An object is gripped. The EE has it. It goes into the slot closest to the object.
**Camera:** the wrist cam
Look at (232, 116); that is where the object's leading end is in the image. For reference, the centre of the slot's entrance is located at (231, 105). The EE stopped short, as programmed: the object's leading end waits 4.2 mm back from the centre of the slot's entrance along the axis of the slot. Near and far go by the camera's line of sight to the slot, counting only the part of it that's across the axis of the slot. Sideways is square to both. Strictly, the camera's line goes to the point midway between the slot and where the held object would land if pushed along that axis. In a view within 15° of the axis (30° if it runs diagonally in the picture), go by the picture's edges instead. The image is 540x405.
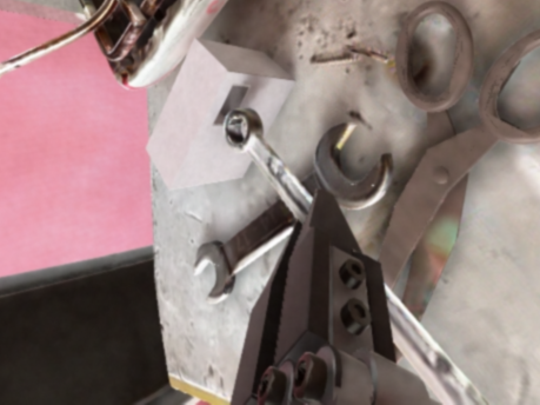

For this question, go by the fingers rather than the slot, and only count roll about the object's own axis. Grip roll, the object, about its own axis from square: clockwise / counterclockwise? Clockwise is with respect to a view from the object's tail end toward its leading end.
Counterclockwise
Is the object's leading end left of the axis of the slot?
Yes
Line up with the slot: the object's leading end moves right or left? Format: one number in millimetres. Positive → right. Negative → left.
2.9
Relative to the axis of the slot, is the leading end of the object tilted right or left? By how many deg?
1.3° right
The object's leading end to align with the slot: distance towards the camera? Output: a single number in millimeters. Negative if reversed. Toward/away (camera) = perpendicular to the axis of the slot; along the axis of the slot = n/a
0.7
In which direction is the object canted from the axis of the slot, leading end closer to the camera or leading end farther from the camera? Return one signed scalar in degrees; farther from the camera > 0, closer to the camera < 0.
-2.1
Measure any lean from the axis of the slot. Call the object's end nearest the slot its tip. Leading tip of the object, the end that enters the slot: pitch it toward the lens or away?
Away
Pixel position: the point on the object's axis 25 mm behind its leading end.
(264, 155)
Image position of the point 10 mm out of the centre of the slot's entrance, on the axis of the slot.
(243, 118)
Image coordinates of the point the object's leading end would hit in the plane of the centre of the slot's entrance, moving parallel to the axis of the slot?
(227, 110)
